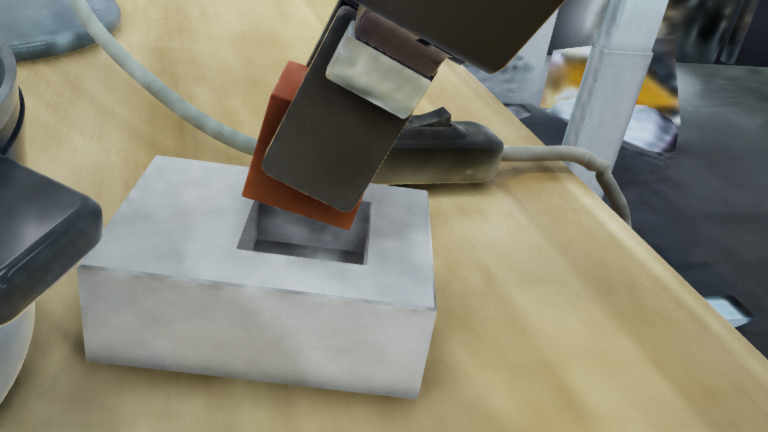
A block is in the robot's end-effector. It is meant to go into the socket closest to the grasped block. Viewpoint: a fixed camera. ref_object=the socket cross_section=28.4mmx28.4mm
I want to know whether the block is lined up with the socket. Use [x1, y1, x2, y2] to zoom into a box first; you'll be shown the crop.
[140, 70, 400, 330]
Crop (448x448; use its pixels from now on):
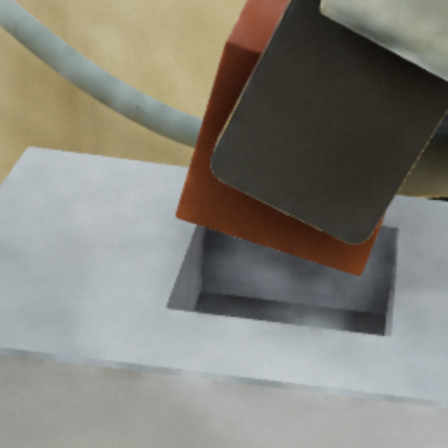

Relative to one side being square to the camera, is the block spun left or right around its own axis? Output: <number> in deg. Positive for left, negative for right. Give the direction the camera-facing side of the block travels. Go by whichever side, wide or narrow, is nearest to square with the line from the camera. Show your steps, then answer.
Across its bottom, its midline runs from (192, 177) to (366, 234)
Square to the camera, that would run from (192, 176) to (366, 235)
So it's rolled about 1° right
Answer: -1

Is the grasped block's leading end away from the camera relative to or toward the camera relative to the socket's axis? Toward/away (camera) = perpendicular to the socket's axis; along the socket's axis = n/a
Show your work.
Bottom at (280, 206), socket at (291, 265)
Gap along the axis ≈ 4.4 mm
Pushed straight in, it lands at (277, 233)
Its miss has a component of 29.9 px away from the camera
Scale that way ≈ 3.68 px/mm
Offset = 29.9 / 3.68 = 8.1 mm
Answer: away

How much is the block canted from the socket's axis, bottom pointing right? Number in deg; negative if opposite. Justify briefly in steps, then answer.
Bottom at (280, 206)
10 mm back along its center line: (301, 144)
If it were straight, that would be at (286, 141)
The difference has a component of 15.3 px right
At about 7.45 px/mm, that's 15.3 / 7.45 = 2.1 mm
Its back end leans asin(2.1 / 10) = 12° that way, so its bottom points left
Answer: -12

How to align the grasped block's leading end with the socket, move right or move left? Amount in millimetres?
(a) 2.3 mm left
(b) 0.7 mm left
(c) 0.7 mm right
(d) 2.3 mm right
d

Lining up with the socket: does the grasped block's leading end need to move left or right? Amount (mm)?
right, 2.3 mm

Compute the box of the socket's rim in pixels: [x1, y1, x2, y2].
[165, 202, 399, 337]

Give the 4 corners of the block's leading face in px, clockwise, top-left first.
(208, 141), (371, 195), (361, 278), (173, 219)

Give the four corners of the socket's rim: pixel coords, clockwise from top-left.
(204, 202), (399, 228), (391, 337), (165, 308)

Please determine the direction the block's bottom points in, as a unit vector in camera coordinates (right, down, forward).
[-0.34, 0.83, 0.45]

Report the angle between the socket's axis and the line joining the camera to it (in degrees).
59 degrees
